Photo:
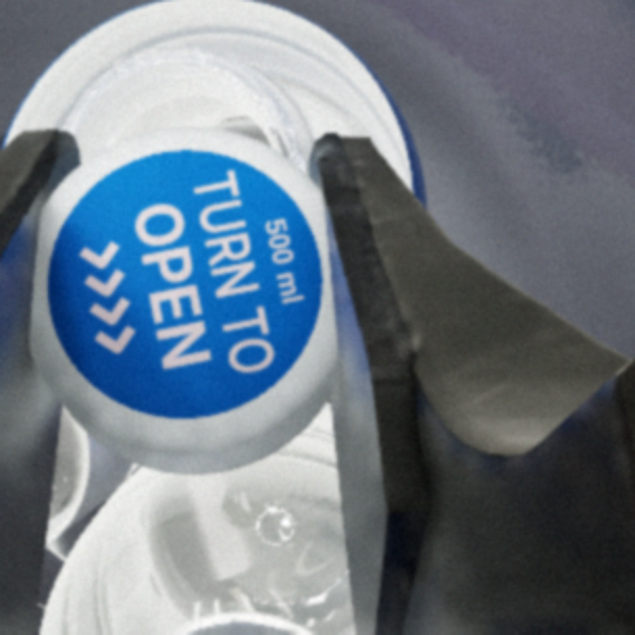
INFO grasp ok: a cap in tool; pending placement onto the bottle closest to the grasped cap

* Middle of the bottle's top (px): (173, 165)
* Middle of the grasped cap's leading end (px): (195, 317)
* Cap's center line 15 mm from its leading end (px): (185, 284)
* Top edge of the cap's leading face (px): (197, 169)
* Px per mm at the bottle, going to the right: 9.4
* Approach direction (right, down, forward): [0.05, 0.07, 1.00]
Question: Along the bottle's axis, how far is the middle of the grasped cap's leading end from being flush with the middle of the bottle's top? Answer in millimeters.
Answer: Hard to tell from nearly end-on: probably 0 to 13 mm. A look from the side would help.
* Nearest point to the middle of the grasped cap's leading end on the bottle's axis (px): (166, 158)
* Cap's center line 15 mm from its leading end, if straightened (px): (181, 318)
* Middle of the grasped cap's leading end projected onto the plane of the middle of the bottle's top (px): (201, 317)
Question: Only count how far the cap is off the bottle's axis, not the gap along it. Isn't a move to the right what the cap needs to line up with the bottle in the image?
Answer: No
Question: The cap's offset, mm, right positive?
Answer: 3 mm
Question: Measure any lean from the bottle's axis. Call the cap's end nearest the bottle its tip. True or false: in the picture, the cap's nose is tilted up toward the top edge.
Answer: False
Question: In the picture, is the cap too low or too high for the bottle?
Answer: It's too low in the picture.
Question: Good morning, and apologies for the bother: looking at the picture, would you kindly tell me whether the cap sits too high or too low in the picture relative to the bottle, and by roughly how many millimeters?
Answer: Too low, by 16 mm
